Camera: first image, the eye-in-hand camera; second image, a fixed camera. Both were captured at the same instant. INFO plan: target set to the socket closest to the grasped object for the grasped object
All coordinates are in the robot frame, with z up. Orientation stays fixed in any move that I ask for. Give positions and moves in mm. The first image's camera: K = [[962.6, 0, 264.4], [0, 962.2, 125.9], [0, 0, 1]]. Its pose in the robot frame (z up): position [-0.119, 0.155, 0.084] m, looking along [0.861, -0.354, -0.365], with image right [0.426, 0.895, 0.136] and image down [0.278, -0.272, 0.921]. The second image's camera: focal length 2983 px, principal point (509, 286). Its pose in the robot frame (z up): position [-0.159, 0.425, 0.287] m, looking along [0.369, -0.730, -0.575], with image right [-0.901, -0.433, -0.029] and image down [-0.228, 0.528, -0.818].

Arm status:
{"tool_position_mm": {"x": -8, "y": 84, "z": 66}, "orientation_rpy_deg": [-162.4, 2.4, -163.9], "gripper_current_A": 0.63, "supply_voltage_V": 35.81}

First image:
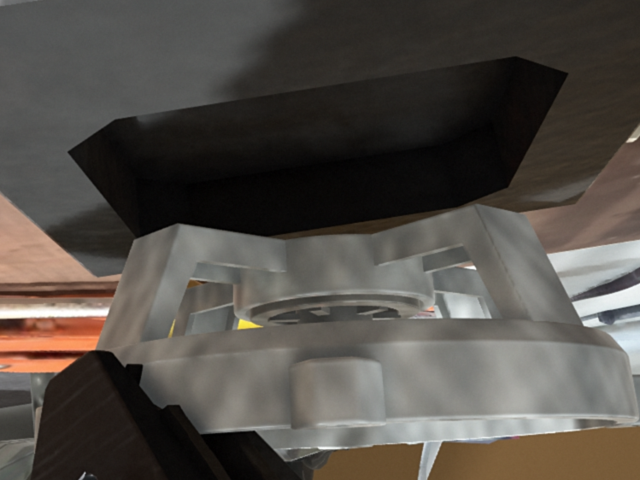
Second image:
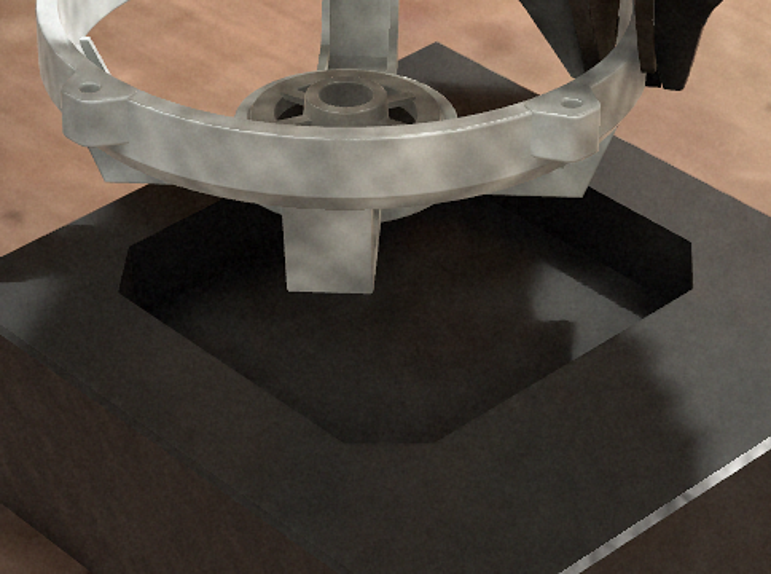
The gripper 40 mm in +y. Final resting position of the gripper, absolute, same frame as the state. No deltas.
{"x": -8, "y": 124, "z": 66}
